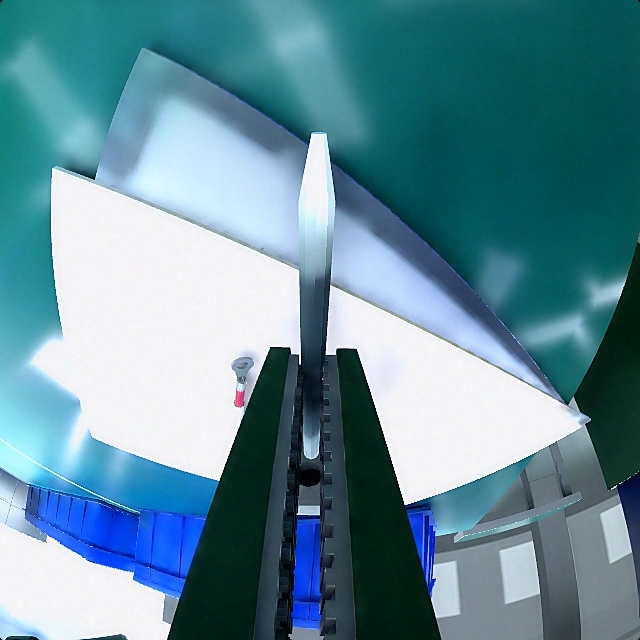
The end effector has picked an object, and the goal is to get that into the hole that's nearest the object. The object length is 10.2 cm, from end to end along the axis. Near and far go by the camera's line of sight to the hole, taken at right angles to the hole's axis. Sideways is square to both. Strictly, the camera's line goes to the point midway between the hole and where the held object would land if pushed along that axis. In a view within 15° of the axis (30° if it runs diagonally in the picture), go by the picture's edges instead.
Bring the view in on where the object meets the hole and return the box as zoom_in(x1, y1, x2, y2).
zoom_in(260, 400, 360, 500)
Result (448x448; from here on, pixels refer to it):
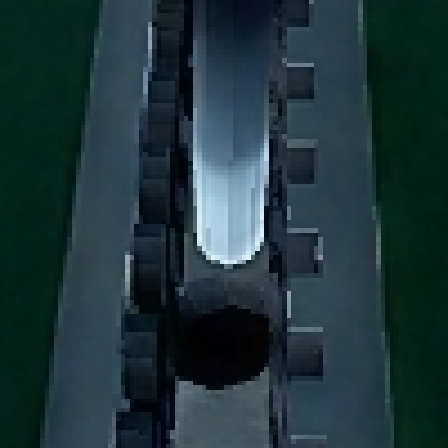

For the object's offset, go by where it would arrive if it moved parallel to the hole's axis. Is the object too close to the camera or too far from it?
Too far

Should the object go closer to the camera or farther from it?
Closer

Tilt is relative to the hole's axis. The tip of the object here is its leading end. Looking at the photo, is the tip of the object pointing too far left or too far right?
It's pointing too far left.

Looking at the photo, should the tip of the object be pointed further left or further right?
It should be pointed further right.
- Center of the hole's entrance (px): [218, 331]
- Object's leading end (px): [229, 239]
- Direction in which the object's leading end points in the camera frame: [-0.03, 0.72, 0.69]
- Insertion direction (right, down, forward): [0.09, 0.71, 0.70]
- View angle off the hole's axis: 18 deg
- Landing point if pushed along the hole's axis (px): [248, 294]
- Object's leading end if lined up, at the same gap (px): [195, 279]
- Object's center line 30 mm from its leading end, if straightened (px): [174, 75]
